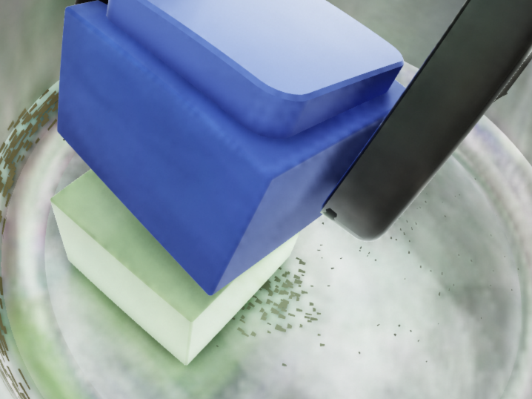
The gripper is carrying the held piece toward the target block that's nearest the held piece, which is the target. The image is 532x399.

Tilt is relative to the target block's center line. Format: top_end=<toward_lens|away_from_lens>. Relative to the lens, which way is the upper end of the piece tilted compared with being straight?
top_end=away_from_lens
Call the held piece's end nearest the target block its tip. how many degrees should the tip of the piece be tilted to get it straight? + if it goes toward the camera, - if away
-3°
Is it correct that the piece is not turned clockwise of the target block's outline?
No
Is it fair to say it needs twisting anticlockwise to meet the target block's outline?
Yes
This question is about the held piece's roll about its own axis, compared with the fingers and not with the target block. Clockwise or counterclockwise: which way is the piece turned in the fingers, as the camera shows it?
clockwise
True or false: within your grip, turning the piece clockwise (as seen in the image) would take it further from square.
True
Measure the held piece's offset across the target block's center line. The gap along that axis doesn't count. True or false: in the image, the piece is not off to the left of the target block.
True
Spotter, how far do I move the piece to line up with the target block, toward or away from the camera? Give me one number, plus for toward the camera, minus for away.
-2.4 mm
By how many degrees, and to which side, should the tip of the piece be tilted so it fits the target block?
9° to the right
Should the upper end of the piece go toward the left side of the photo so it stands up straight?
Yes
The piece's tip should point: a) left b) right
b
